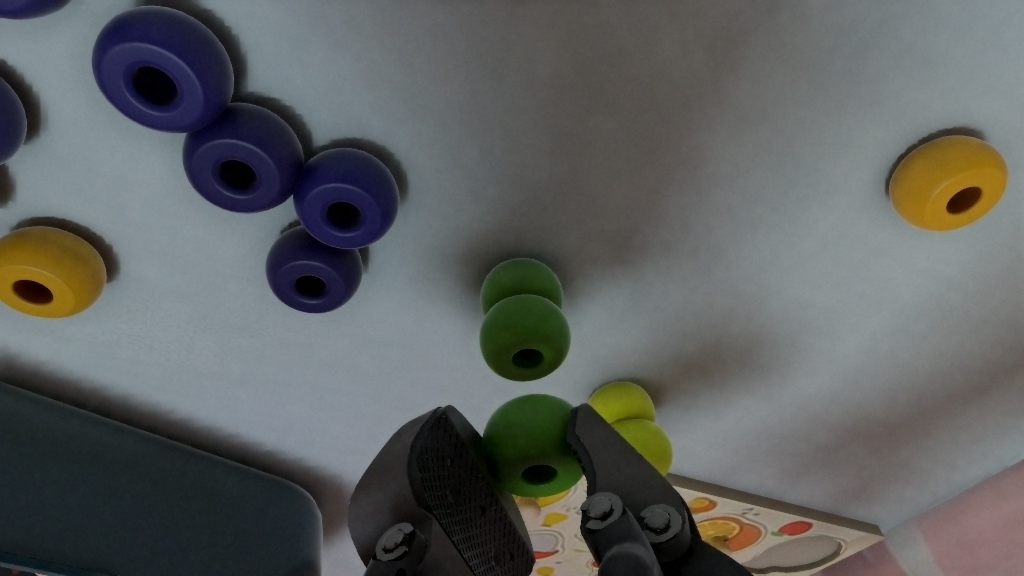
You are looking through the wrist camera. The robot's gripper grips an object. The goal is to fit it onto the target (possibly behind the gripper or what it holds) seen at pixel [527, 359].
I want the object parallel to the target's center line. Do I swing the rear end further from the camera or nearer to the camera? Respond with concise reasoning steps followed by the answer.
Leading end at (533,418)
10 mm back along its center line: (536,447)
If it were straight, that would be at (537,448)
The difference has a component of 0.6 px nearer to the camera
At about 1.91 px/mm, that's 0.6 / 1.91 = 0.3 mm
Its rear end leans asin(0.3 / 10) = 2° that way, so its leading end points further from the camera
So: Further
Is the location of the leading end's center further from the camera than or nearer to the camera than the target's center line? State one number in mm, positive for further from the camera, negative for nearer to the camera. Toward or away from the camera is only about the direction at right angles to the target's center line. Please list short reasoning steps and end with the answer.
Leading end at (533,418), target at (527,359)
Gap along the axis ≈ 23.9 mm
Pushed straight on, it lands at (525,356)
Its miss has a component of 4.0 px nearer to the camera
Scale that way ≈ 1.98 px/mm
Offset = 4.0 / 1.98 = 2.0 mm
So: -2.0
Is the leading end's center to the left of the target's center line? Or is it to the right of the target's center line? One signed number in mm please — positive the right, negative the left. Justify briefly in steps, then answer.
Leading end at (533,418), target at (527,359)
Gap along the axis ≈ 23.9 mm
Pushed straight on, it lands at (525,356)
Its miss has a component of 1.6 px to the left
Scale that way ≈ 3.07 px/mm
Offset = 1.6 / 3.07 = 0.5 mm
So: -0.5
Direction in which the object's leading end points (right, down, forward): [-0.05, -0.66, 0.75]
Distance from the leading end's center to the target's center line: 2.1 mm
